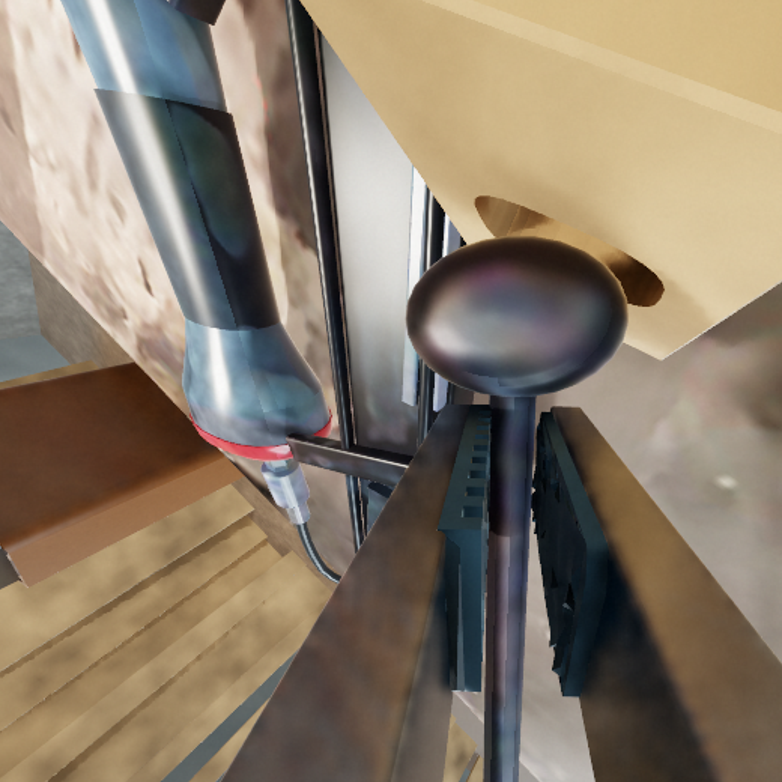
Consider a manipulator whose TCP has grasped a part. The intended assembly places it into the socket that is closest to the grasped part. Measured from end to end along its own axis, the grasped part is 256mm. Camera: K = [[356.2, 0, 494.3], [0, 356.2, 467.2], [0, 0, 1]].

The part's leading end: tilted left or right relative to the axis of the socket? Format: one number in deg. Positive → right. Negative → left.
-25
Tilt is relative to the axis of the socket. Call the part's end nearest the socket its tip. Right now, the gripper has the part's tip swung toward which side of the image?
Left
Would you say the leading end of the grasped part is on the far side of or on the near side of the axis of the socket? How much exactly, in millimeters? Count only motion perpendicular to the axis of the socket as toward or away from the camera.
9.0 mm to the near side
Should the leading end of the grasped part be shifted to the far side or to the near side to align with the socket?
far side
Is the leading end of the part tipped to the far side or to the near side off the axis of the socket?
far side
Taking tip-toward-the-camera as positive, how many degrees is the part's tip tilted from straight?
-3 degrees
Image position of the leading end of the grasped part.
(516, 246)
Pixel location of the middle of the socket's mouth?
(566, 256)
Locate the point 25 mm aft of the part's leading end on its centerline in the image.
(511, 391)
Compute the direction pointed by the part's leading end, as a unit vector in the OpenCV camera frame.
[0.02, -0.97, -0.24]
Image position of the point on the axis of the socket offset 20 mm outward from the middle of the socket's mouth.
(519, 350)
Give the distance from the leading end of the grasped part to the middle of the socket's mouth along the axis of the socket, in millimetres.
5.5
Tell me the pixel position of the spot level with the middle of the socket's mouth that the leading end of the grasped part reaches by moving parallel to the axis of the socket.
(530, 213)
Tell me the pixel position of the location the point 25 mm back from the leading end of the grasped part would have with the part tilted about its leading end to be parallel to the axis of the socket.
(455, 377)
